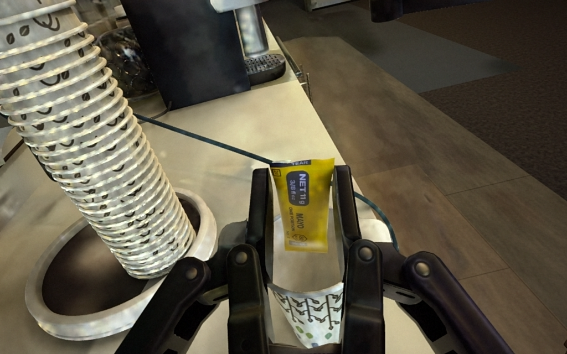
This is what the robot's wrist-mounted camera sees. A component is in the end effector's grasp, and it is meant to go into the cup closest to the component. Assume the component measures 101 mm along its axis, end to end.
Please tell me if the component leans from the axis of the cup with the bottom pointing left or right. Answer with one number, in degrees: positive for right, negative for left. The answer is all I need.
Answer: -4
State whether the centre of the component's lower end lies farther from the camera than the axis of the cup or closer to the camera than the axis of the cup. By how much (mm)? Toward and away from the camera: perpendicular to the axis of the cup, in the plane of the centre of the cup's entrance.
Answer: closer, 18 mm
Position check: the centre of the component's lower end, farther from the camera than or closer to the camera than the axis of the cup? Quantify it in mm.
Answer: closer, 18 mm
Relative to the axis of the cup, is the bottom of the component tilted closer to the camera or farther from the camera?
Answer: farther
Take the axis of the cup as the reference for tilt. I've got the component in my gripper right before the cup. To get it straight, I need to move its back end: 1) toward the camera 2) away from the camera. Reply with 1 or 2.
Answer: 2
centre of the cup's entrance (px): (308, 243)
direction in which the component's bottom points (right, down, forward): [0.08, 0.60, 0.80]
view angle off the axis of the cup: 42 deg
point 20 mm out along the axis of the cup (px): (304, 225)
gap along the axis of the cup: 12 mm
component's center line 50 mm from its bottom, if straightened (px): (294, 197)
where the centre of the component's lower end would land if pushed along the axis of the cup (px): (308, 262)
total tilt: 18 deg
